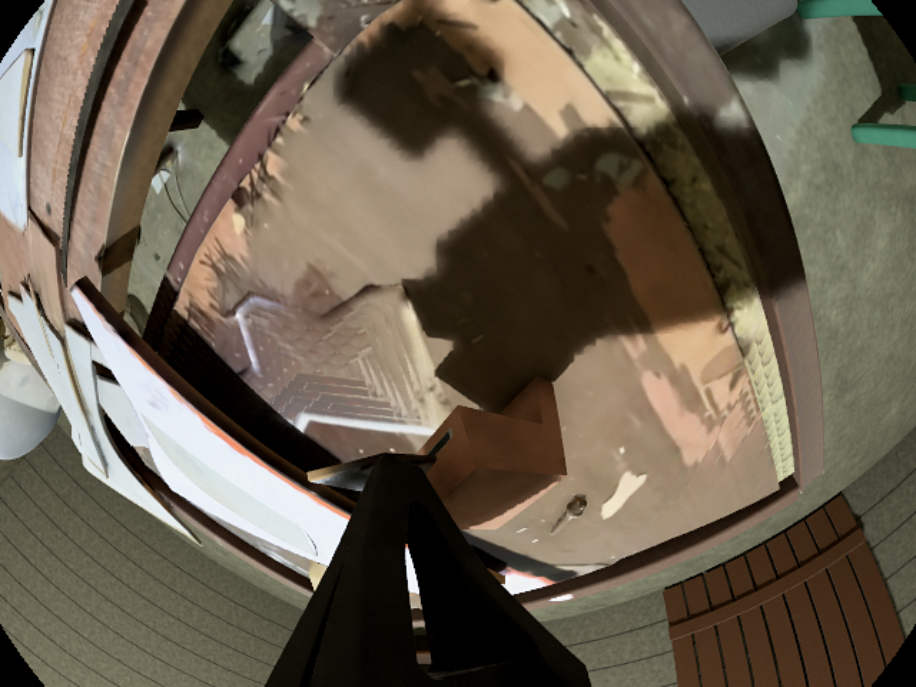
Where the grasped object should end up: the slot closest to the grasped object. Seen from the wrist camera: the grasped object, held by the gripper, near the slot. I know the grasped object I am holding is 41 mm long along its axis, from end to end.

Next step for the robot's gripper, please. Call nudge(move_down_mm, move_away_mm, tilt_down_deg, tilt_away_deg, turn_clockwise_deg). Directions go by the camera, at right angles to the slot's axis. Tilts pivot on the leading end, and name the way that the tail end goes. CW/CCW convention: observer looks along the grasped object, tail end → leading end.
nudge(-5.4, 4.1, -10, 5, 0)

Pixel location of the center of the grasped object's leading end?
(428, 471)

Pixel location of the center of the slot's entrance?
(430, 456)

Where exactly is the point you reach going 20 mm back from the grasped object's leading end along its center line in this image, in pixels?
(374, 475)

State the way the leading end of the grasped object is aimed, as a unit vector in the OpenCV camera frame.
[0.77, 0.13, 0.63]

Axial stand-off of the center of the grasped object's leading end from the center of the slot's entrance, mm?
2.2 mm

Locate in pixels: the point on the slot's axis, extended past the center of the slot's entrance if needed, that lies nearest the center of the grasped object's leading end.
(424, 455)

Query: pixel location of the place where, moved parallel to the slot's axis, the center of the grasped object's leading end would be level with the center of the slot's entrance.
(434, 472)

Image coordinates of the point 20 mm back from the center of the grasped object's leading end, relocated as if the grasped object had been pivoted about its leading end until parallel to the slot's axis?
(373, 463)
